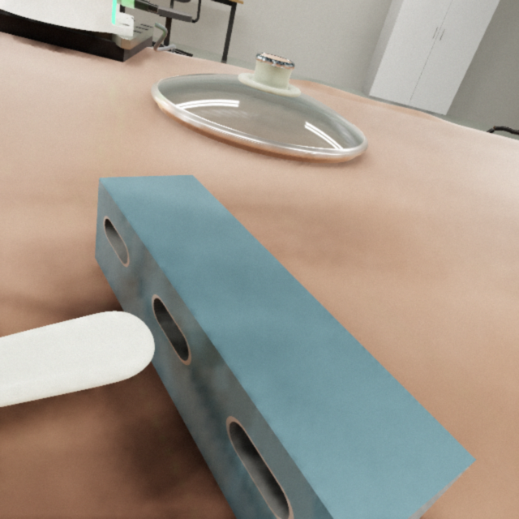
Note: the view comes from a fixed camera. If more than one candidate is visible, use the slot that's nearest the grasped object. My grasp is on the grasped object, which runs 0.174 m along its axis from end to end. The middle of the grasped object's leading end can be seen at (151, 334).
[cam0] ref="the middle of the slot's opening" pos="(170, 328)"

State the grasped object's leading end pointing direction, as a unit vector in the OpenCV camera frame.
[0.84, -0.13, 0.53]
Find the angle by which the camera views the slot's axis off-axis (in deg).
68°
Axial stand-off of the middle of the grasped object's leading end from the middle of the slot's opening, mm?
8.0 mm
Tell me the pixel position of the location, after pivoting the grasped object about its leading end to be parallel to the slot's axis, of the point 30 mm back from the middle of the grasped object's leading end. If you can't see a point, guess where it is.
(38, 364)
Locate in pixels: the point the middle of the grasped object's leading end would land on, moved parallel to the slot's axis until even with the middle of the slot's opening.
(176, 328)
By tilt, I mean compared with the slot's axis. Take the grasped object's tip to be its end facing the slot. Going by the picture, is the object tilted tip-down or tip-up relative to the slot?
tip-down
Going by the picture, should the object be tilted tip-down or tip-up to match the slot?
tip-up
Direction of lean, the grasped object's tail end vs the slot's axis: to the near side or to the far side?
far side
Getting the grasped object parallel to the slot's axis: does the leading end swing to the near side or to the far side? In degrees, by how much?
far side, 4°
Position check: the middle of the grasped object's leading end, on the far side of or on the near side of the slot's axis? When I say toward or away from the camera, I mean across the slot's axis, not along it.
near side
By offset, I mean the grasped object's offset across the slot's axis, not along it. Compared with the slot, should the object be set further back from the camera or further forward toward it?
Further back
